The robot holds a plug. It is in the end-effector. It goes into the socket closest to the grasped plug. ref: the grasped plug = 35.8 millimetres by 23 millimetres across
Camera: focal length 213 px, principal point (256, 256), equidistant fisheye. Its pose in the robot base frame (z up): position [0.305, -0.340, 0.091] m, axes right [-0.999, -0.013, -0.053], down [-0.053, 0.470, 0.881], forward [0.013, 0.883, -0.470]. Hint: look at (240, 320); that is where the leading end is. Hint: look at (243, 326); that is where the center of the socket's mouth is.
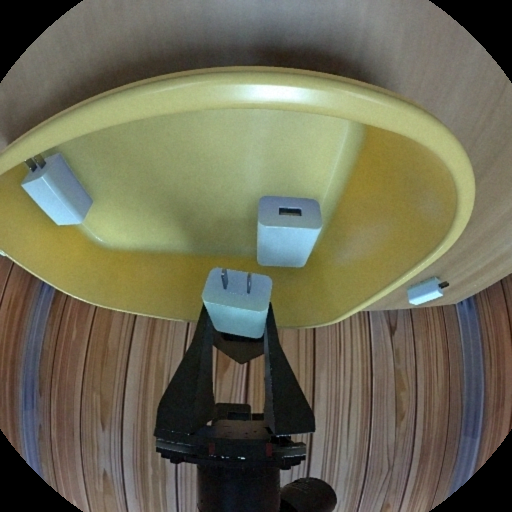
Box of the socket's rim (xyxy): [220, 310, 266, 343]
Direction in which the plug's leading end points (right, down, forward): [-0.03, 0.62, 0.78]
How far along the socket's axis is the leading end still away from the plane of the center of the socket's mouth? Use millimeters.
Can't tell exactly when looking along the axis: about 30 to 52 mm. A look from the side would settle it.
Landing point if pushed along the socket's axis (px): (243, 329)
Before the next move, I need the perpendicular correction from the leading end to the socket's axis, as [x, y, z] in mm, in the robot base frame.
[0.1, 0.0, -2.5]
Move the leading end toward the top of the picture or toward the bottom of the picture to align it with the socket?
Up
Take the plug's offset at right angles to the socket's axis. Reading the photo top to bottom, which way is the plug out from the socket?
Toward the bottom
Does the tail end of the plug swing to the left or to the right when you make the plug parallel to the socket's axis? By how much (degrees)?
1.4° left
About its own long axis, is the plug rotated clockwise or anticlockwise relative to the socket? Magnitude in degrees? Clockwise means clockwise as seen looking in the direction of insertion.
7.1° clockwise
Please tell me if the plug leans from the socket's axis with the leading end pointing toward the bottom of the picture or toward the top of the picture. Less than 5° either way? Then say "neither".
Down
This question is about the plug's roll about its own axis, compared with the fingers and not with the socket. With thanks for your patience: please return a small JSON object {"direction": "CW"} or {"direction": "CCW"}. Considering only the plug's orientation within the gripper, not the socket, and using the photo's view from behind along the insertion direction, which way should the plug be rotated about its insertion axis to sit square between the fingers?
{"direction": "CCW"}
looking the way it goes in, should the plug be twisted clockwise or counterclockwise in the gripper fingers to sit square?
counterclockwise
